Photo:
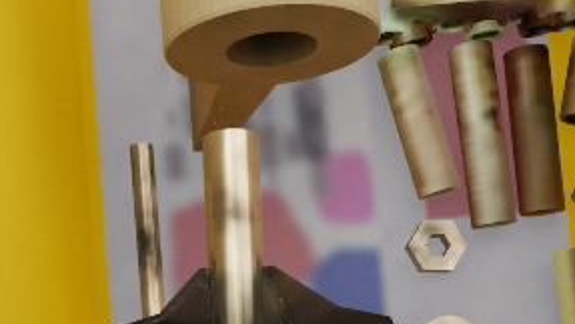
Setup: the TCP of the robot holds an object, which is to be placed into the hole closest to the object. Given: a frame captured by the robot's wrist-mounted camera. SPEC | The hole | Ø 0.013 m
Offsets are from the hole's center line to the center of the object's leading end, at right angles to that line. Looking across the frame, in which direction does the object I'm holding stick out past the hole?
To the left.
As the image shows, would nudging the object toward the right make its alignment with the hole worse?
No
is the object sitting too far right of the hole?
no
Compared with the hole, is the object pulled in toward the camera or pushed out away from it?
Pushed out
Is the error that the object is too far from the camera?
Yes
